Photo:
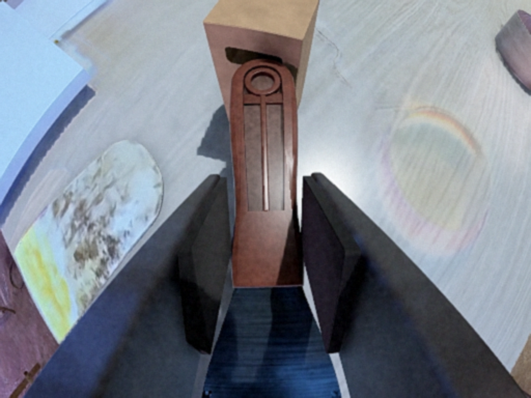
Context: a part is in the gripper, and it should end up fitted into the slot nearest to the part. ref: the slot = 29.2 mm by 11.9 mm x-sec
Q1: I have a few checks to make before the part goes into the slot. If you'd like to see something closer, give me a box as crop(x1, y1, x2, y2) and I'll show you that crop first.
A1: crop(30, 10, 310, 290)
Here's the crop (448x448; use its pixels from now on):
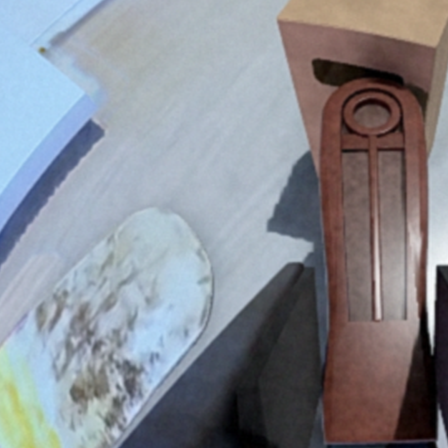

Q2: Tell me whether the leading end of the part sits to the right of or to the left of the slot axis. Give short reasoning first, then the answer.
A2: Leading end at (371, 86), slot at (357, 78)
Gap along the axis ≈ 1.6 mm
Pushed straight in, it lands at (372, 82)
Its miss has a component of 15.6 px to the right
Scale that way ≈ 3.28 px/mm
Offset = 15.6 / 3.28 = 4.8 mm
Answer: Right

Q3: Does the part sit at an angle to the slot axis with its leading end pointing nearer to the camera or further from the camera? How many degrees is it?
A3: 7° further

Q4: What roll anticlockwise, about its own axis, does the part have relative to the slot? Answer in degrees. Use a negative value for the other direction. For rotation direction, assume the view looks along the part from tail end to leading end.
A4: -1

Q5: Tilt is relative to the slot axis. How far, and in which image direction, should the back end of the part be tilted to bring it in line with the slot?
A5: 18° to the left

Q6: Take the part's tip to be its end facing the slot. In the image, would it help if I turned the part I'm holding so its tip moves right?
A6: Yes

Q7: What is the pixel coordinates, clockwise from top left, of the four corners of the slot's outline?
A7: (310, 57), (404, 76), (402, 101), (315, 82)

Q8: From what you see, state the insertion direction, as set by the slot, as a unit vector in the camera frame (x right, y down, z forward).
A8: [0.31, -0.93, 0.22]

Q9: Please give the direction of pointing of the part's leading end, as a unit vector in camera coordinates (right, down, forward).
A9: [-0.02, -0.97, 0.23]

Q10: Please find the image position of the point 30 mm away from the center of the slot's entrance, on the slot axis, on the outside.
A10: (320, 155)

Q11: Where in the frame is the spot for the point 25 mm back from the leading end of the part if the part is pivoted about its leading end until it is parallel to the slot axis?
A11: (341, 149)
